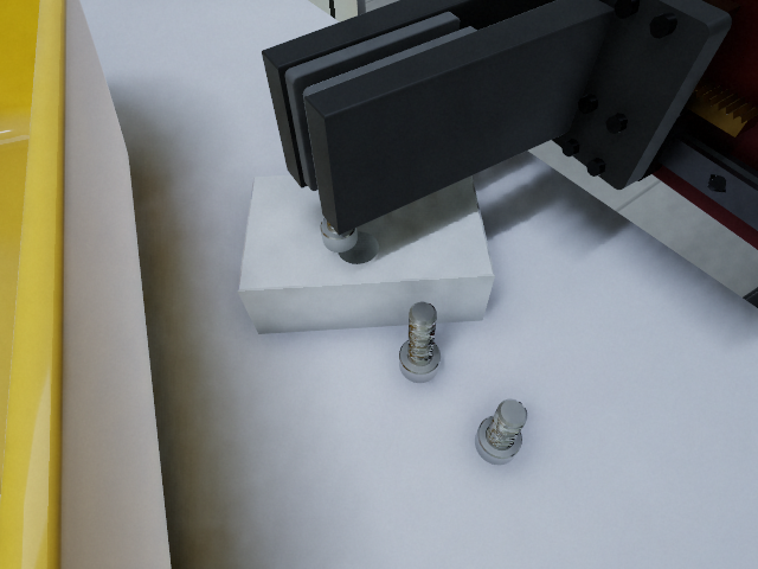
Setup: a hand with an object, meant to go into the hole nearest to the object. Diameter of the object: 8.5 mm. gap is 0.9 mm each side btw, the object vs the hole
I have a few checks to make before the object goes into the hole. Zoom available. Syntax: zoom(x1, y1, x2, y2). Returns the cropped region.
zoom(290, 180, 420, 310)
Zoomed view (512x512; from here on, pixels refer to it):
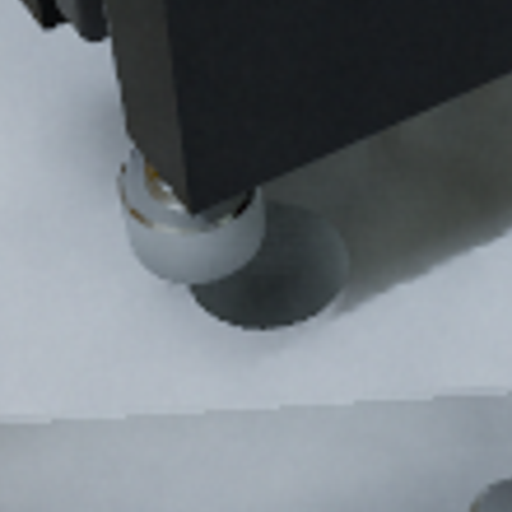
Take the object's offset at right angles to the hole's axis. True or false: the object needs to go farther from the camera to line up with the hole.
False
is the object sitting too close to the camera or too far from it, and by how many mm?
too far from the camera, 2.1 mm
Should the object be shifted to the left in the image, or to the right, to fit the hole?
It should be shifted to the right.
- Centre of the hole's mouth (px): [266, 264]
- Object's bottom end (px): [197, 234]
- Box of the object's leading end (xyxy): [129, 181, 265, 288]
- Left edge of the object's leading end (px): [129, 242]
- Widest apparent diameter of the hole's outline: 164 px
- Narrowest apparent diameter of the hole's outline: 127 px
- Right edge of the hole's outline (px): [348, 253]
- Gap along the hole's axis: 1.2 mm
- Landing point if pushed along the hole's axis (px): [198, 246]
